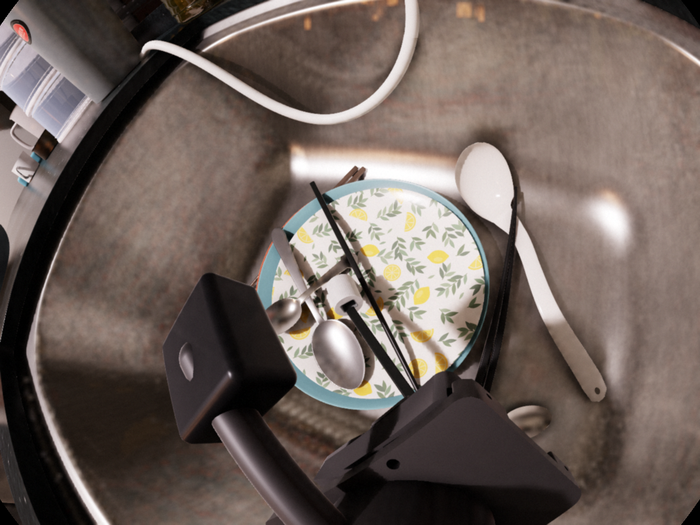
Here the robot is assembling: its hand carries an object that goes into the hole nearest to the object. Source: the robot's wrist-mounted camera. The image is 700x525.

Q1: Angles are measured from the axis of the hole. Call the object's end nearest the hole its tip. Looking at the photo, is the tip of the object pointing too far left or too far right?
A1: It's pointing too far left.
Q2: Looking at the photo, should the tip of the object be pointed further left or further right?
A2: It should be pointed further right.
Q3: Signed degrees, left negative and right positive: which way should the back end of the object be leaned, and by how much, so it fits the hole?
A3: -8.9°
